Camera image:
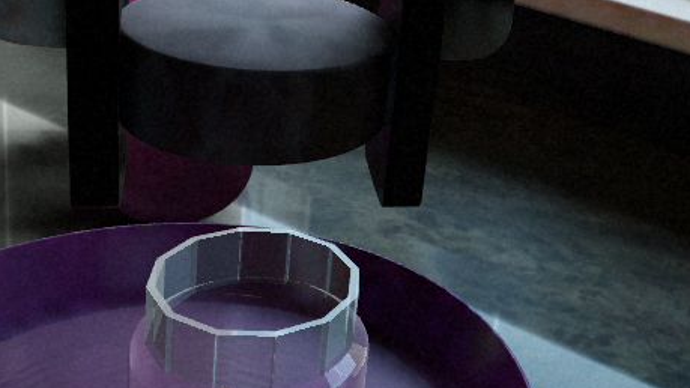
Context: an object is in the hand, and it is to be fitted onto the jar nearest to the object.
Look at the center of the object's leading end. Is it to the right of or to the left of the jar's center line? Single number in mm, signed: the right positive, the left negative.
-2.2
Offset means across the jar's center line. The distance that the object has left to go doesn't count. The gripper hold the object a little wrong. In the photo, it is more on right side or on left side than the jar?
Left side
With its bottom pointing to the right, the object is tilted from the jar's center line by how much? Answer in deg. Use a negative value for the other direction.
1
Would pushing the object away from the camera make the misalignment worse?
No
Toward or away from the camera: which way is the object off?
Toward the camera
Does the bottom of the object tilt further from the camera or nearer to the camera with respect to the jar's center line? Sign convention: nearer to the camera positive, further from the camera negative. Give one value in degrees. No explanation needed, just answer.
-1
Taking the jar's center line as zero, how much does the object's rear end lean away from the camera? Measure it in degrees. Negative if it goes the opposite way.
-1
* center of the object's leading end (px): (255, 108)
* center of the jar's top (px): (257, 277)
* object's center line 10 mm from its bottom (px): (258, 51)
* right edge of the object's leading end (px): (385, 113)
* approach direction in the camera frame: [-0.15, 0.93, 0.32]
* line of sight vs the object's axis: 66 deg
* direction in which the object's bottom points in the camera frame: [-0.15, 0.92, 0.35]
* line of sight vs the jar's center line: 58 deg
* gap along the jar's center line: 33.9 mm
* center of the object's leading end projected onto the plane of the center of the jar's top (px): (244, 285)
